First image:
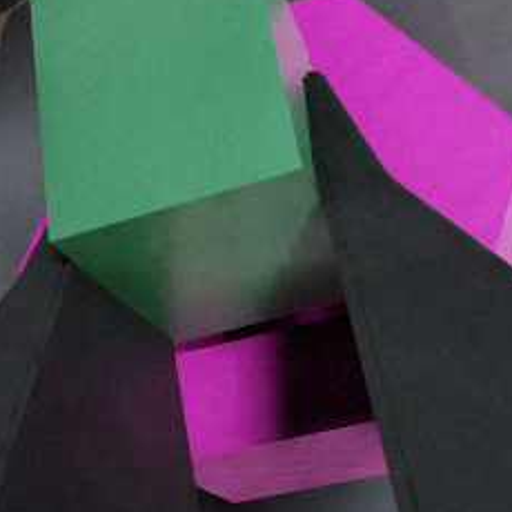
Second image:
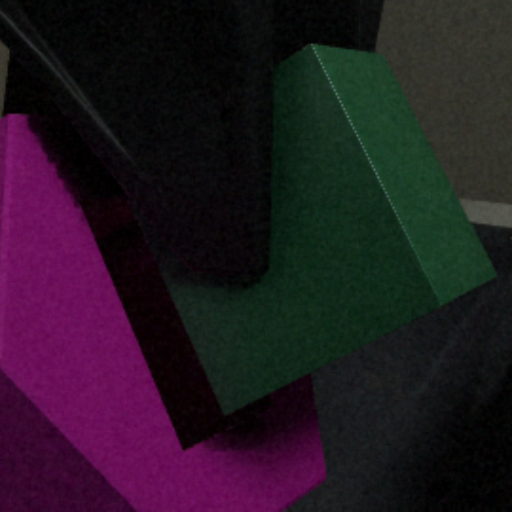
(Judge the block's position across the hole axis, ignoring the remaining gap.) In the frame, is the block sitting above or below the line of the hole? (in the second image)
Above
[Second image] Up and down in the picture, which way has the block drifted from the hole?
Up
